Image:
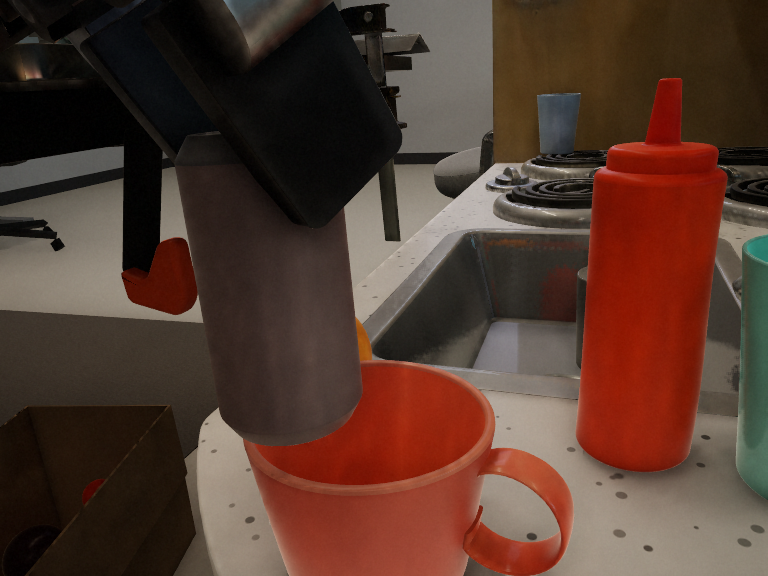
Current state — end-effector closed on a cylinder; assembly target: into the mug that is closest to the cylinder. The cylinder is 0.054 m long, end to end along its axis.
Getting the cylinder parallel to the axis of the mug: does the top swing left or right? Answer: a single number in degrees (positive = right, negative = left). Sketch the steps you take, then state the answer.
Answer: Lower end at (294,414)
30 mm back along its center line: (273,266)
If it were straight, that would be at (276,268)
The difference has a component of 3.1 px left
At about 5.62 px/mm, that's 3.1 / 5.62 = 0.6 mm
Its top leans asin(0.6 / 30) = 1° that way, so its lower end points right
Answer: 1
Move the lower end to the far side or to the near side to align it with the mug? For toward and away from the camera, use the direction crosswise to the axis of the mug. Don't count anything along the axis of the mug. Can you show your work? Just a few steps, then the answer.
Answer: Lower end at (294,414), mug at (369,414)
Gap along the axis ≈ 12.8 mm
Pushed straight in, it lands at (301,470)
Its miss has a component of 47.3 px to the near side
Scale that way ≈ 2.53 px/mm
Offset = 47.3 / 2.53 = 18.7 mm
Answer: far side
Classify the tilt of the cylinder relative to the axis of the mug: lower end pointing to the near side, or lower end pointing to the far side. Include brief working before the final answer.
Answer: Lower end at (294,414)
30 mm back along its center line: (273,266)
If it were straight, that would be at (276,268)
The difference has a component of 1.6 px to the far side
At about 1.59 px/mm, that's 1.6 / 1.59 = 1.0 mm
Its top leans asin(1.0 / 30) = 2° that way, so its lower end points to the near side
Answer: near side
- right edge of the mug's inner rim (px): (481,400)
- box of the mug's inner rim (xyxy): [253, 363, 484, 486]
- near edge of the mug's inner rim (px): (383,485)
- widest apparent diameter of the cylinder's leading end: 129 px
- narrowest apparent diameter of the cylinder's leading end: 60 px
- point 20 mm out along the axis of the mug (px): (362,335)
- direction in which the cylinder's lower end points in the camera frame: [0.08, 0.95, 0.29]
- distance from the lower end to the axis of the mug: 24.4 mm
